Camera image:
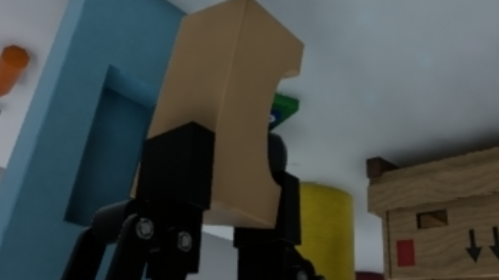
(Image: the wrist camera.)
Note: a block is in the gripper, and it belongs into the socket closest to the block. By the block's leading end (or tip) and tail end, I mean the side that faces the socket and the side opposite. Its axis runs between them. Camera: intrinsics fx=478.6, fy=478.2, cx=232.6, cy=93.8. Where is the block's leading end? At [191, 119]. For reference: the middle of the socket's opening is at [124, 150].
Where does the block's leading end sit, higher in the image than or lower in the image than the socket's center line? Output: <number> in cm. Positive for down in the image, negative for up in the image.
-0.13
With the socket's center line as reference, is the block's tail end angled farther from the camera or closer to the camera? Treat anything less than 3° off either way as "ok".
ok
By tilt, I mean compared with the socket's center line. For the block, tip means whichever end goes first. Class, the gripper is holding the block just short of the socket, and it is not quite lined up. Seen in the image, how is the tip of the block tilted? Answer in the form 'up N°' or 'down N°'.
up 9°
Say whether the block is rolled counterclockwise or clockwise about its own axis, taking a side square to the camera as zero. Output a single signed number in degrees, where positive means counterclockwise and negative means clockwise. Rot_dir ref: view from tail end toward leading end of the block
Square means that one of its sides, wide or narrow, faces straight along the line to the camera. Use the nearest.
-31
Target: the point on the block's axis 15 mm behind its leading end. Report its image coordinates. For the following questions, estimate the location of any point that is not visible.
[226, 113]
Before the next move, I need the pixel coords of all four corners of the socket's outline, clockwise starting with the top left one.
[109, 63], [172, 96], [141, 243], [62, 220]
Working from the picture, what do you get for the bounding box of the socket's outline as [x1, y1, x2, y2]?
[62, 63, 172, 243]
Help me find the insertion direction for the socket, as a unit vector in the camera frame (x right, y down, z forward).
[-0.68, 0.29, 0.67]
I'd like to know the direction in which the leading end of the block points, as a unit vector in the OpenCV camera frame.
[-0.73, 0.15, 0.67]
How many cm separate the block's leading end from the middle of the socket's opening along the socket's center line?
3.76 cm
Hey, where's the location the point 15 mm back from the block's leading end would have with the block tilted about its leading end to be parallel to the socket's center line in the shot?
[223, 106]
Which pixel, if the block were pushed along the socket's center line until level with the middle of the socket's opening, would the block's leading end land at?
[127, 145]
